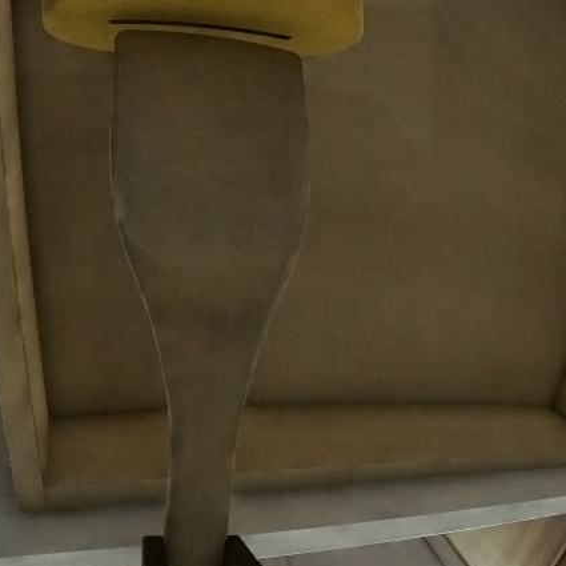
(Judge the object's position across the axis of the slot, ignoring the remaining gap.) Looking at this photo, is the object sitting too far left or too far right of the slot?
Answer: It's sitting too far right.
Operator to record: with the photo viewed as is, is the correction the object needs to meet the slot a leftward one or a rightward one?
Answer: Leftward
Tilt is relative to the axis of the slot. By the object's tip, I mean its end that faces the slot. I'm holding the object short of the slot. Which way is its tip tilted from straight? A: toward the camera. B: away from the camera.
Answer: B
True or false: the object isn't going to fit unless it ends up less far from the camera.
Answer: False
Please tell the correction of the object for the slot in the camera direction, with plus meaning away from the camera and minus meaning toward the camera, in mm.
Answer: +7.3 mm
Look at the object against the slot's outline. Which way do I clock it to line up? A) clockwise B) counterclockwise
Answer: A
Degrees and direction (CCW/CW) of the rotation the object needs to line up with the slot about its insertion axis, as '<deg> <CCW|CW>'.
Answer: 3 CW
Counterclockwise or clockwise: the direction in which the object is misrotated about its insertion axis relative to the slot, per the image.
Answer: counterclockwise
